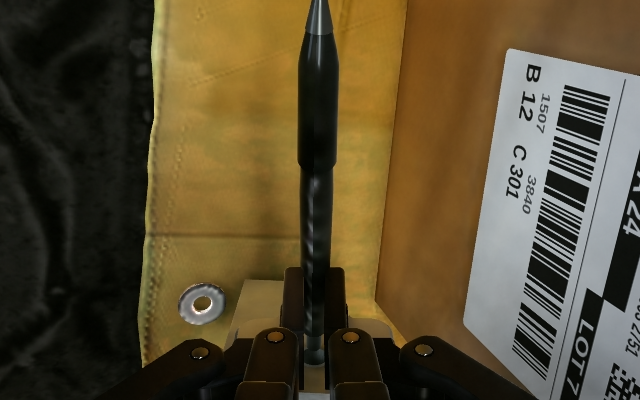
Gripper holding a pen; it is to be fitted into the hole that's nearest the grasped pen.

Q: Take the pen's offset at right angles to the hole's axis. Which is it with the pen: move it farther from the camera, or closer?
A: Move it closer to the camera, 4 mm.

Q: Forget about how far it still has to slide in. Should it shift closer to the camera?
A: Yes

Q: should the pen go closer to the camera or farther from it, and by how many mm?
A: closer to the camera, 4 mm

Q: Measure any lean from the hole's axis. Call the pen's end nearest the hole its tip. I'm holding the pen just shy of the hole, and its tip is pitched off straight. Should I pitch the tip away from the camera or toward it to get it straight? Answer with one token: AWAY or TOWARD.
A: TOWARD

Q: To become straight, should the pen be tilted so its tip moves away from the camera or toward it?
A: It should be tilted so its tip moves toward the camera.
